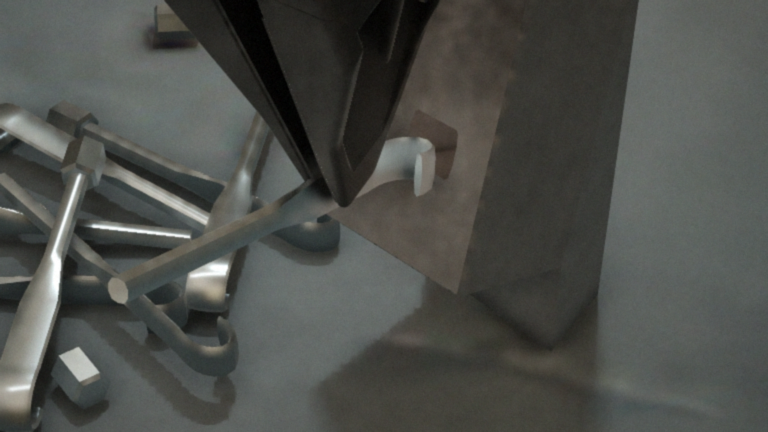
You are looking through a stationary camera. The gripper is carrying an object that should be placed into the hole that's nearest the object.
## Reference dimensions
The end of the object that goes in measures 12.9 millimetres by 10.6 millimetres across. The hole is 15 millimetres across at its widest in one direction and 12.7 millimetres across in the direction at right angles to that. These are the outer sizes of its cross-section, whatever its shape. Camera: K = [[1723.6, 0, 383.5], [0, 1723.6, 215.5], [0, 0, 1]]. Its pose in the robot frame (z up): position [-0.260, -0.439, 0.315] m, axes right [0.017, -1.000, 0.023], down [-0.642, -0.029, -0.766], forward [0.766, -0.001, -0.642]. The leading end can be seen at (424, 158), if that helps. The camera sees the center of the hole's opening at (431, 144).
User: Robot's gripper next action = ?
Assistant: Swing the object's rear end 9° up in the image and 7° away from the camera, pivoting on its leading end. Turn it 7° clockwise, as seen from its rear end. Shift the object 3 mm up in the image and 2 mm toward the camera. Then slide it straight in.
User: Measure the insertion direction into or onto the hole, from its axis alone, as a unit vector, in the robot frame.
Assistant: [0.65, -0.70, -0.30]
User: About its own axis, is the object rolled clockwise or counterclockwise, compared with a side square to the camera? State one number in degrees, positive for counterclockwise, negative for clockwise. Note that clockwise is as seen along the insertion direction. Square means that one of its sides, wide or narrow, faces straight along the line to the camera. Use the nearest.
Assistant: -36
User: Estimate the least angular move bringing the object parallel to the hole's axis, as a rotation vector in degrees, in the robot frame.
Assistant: [0, 4, -10]
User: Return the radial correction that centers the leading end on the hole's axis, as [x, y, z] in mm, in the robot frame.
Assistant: [0.6, -1.0, 3.6]
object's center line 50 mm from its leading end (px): (293, 222)
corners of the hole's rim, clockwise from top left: (414, 107), (460, 132), (448, 182), (403, 156)
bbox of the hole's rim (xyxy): [403, 107, 460, 182]
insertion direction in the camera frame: [0.70, -0.16, 0.69]
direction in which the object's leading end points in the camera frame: [0.57, -0.29, 0.77]
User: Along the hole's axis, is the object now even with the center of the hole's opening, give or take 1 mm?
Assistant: yes
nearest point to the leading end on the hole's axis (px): (429, 144)
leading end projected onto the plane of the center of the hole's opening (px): (426, 158)
